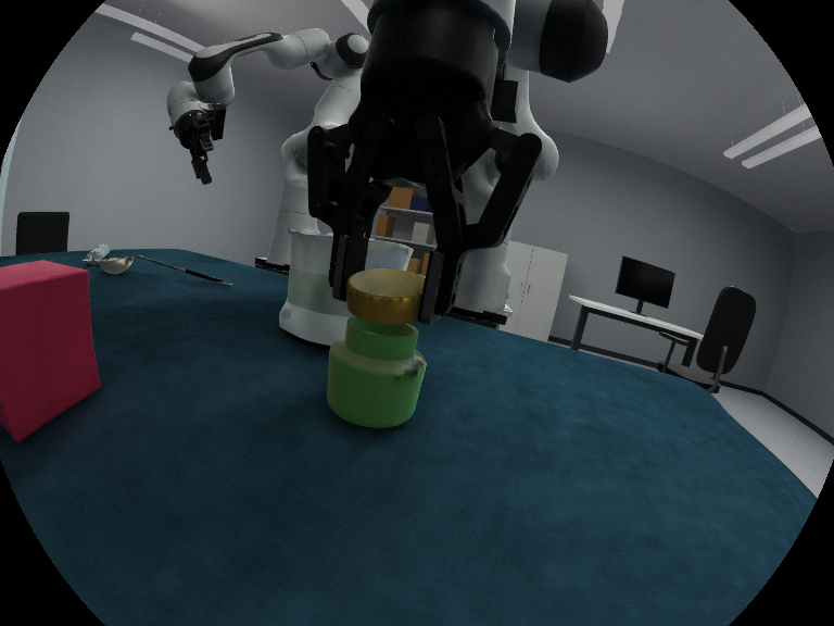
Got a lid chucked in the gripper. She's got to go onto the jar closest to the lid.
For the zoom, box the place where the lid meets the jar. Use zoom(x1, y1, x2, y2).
zoom(290, 210, 430, 350)
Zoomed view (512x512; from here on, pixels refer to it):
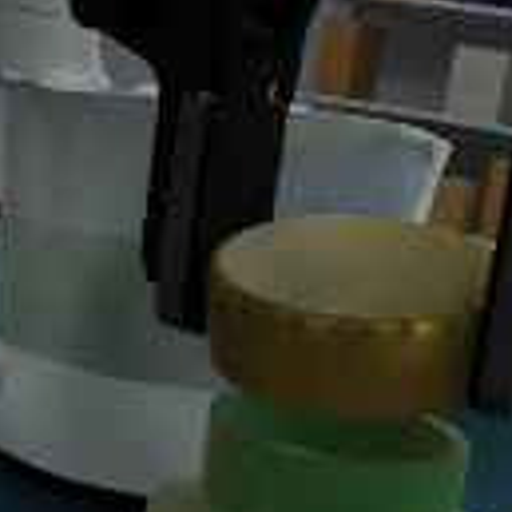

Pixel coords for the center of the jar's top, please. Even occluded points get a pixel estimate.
(340, 423)

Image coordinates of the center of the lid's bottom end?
(358, 350)

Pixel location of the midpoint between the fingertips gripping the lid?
(353, 332)

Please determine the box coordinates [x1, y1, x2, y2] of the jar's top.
[210, 387, 470, 467]

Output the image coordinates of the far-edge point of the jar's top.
(346, 393)

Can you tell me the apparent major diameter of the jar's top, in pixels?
263 px

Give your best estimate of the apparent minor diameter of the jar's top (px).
68 px

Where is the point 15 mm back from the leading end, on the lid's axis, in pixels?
(364, 260)

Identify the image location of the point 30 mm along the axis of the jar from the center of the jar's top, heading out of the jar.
(372, 237)

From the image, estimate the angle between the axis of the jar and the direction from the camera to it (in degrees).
75°

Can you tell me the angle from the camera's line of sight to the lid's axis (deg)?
66°

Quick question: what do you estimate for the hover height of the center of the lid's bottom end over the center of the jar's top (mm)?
12.1 mm

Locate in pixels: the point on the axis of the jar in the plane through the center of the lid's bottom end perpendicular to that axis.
(353, 349)

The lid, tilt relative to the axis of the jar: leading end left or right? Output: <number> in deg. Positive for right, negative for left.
+6

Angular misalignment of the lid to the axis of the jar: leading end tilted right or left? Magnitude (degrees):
right, 6°

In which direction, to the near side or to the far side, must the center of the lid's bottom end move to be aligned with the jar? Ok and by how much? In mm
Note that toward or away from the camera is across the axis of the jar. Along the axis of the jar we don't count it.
Unclear from this view: probably between 2.0 mm to the near side and 8.0 mm to the far side. I'd look again from closer, or from another side.

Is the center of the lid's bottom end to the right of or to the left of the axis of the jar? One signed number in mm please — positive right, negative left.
+0.8

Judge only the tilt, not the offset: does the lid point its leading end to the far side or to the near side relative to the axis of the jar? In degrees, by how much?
far side, 13°

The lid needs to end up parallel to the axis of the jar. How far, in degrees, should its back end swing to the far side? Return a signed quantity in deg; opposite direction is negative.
+13

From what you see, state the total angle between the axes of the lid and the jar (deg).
15°
